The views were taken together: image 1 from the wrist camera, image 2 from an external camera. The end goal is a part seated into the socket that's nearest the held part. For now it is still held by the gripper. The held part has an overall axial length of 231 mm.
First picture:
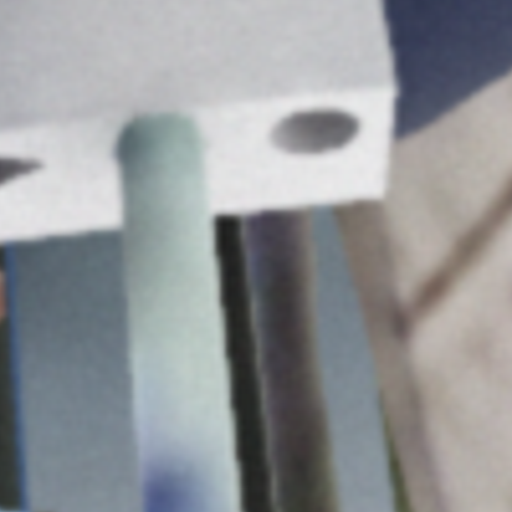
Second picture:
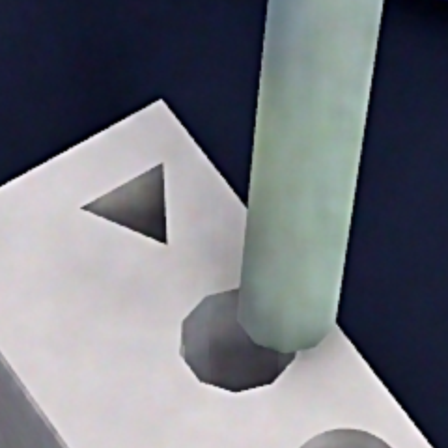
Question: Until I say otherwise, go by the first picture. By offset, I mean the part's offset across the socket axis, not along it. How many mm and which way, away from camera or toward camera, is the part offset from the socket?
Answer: 6.9 mm toward the camera.
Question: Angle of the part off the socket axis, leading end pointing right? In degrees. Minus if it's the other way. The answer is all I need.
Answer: 1
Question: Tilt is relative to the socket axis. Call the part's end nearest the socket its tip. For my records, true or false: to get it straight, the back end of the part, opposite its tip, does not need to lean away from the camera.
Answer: False
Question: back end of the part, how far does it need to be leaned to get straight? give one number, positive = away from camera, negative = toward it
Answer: +6°
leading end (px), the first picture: (160, 137)
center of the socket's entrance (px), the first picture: (159, 149)
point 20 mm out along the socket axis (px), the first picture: (170, 266)
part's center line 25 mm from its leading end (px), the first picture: (172, 282)
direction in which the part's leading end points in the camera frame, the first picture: [-0.09, -0.92, 0.37]
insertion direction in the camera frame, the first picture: [-0.10, -0.95, 0.28]
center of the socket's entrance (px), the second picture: (238, 339)
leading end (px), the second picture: (286, 310)
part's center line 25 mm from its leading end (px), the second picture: (300, 196)
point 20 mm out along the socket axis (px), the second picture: (235, 258)
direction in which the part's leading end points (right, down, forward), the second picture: [-0.10, 0.56, 0.82]
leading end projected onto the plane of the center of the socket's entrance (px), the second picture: (286, 316)
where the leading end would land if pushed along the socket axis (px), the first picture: (159, 127)
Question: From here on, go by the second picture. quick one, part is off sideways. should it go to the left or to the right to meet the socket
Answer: to the left
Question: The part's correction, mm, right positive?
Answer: -6.2 mm
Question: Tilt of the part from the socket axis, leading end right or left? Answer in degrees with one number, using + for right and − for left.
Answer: -4
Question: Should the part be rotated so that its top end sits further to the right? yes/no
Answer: no
